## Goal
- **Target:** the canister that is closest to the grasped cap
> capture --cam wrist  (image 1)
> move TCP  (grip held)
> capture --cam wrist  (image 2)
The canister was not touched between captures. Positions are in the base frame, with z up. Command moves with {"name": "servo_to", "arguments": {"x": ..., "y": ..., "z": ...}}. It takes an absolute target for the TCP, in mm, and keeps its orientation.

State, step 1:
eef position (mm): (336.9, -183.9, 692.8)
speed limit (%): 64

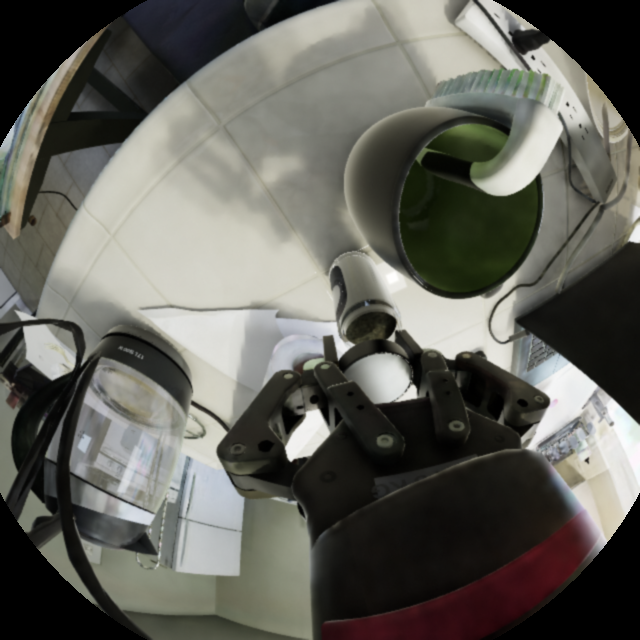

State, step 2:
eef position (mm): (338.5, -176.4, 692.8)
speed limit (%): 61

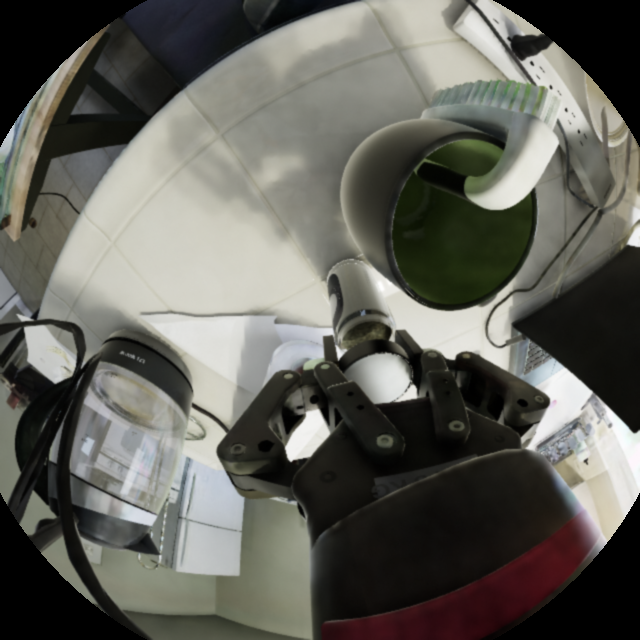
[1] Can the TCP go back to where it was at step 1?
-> {"name": "servo_to", "arguments": {"x": 336.9, "y": -183.9, "z": 692.8}}
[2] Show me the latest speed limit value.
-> 61%
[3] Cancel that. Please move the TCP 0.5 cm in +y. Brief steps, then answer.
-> Now at (338.5, -176.4, 692.8)
Move by (0.0, 5.0, 0.0)
x: 338.5 + 0.0 = 338.5
y: -176.4 + 5.0 = -171.4
z: 692.8 + 0.0 = 692.8
Answer: {"name": "servo_to", "arguments": {"x": 338.5, "y": -171.4, "z": 692.8}}
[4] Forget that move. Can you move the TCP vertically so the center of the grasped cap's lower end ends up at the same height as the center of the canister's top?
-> {"name": "servo_to", "arguments": {"x": 338.5, "y": -176.4, "z": 664.4}}
